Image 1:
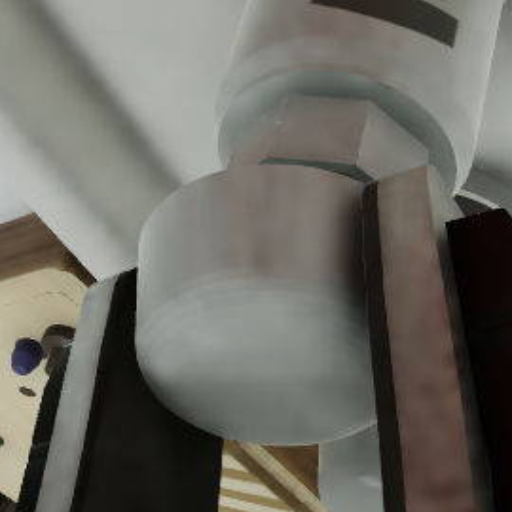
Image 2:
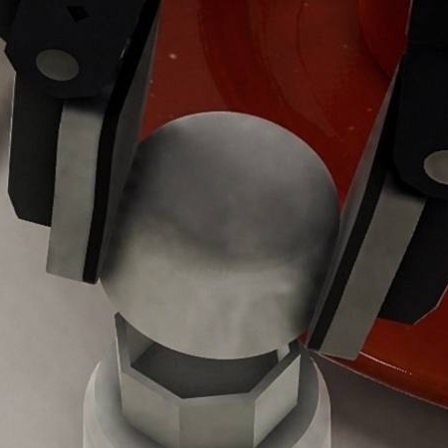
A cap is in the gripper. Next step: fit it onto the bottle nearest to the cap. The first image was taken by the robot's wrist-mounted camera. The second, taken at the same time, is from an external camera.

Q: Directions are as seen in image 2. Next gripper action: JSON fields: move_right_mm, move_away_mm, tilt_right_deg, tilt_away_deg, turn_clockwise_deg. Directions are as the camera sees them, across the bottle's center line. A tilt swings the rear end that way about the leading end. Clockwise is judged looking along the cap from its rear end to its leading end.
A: {"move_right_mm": -1.1, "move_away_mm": -5.0, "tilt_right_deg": -9, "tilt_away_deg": 6, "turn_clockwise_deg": 0}
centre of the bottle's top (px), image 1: (316, 231)
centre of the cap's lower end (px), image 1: (278, 266)
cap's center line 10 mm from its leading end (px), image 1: (275, 340)
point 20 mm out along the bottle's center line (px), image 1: (281, 367)
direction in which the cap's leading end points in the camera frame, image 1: [0.08, -0.71, 0.70]
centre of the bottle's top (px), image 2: (205, 333)
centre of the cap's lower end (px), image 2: (213, 259)
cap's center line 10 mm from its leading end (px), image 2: (225, 213)
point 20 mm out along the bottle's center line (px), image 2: (205, 234)
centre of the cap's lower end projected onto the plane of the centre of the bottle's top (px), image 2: (213, 306)
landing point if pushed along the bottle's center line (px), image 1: (296, 204)
